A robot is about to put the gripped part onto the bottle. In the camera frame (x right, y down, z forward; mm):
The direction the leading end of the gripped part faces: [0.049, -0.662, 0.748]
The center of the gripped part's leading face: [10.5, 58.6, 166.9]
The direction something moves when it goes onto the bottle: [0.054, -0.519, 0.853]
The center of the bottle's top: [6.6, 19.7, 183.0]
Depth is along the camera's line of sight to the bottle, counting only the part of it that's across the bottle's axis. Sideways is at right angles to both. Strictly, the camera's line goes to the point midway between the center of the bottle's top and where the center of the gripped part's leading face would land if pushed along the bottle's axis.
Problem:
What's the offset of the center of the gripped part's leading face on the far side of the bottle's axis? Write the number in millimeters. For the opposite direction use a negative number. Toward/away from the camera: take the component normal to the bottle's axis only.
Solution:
+25
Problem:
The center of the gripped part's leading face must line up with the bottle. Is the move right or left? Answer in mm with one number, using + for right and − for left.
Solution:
-5
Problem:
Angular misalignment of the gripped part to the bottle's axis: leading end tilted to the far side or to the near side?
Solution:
Near side
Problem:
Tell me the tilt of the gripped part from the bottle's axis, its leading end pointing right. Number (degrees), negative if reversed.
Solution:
0
